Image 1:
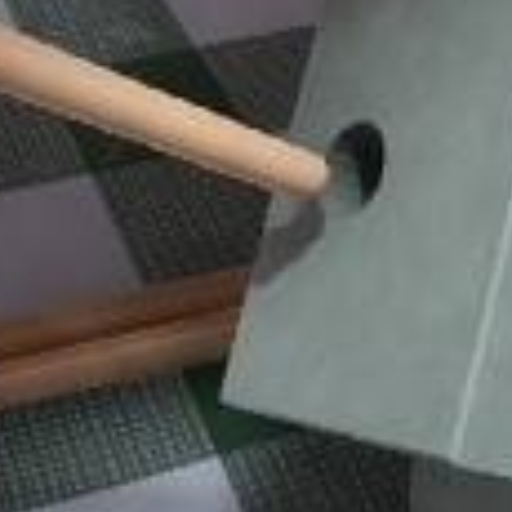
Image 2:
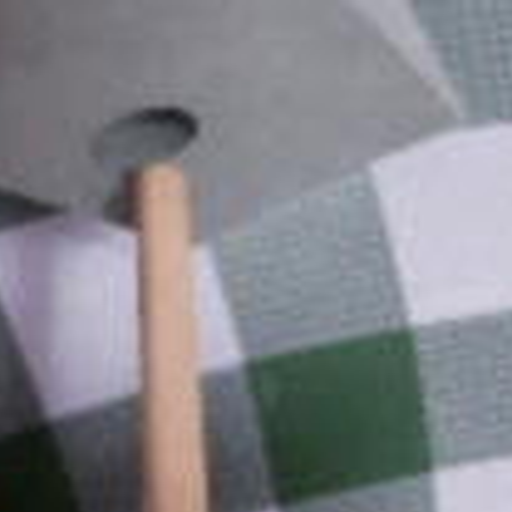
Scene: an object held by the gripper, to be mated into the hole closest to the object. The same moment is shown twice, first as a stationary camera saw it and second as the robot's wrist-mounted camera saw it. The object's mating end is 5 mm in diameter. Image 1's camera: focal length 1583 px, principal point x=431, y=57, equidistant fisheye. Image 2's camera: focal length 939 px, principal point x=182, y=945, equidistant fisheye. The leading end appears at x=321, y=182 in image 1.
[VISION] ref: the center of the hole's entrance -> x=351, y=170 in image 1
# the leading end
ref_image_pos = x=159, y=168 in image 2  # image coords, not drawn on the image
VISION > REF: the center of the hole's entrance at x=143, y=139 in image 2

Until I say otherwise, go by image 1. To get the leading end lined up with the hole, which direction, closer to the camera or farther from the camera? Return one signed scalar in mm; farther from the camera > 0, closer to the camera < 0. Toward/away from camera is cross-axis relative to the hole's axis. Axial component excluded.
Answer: -0.2

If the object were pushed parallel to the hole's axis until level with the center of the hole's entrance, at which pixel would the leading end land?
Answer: x=342, y=190

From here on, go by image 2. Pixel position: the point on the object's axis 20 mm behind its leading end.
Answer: x=169, y=369

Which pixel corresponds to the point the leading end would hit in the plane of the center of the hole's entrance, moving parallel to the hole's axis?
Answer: x=151, y=148

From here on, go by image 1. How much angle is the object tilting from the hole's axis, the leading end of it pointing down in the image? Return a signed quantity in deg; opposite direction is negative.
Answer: 0

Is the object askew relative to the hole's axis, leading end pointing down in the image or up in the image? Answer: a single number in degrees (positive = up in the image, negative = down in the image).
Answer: 0

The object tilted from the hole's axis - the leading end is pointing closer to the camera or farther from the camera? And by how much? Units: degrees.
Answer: 15 degrees closer

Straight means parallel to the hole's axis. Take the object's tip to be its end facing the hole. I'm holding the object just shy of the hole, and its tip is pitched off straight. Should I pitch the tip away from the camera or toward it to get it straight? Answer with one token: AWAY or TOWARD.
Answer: AWAY

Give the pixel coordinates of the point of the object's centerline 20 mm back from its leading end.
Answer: x=122, y=106

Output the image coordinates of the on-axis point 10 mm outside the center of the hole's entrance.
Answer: x=266, y=138

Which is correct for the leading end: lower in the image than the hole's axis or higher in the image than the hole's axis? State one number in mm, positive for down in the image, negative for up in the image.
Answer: 2.0

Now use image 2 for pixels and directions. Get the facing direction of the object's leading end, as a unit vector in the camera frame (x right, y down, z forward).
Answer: [-0.04, -0.93, -0.35]

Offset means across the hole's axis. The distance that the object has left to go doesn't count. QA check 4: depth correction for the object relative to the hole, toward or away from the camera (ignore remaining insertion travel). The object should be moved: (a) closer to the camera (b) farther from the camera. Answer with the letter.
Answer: a

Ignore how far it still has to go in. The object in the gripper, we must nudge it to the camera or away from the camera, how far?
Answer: To the camera, 2.0 mm.
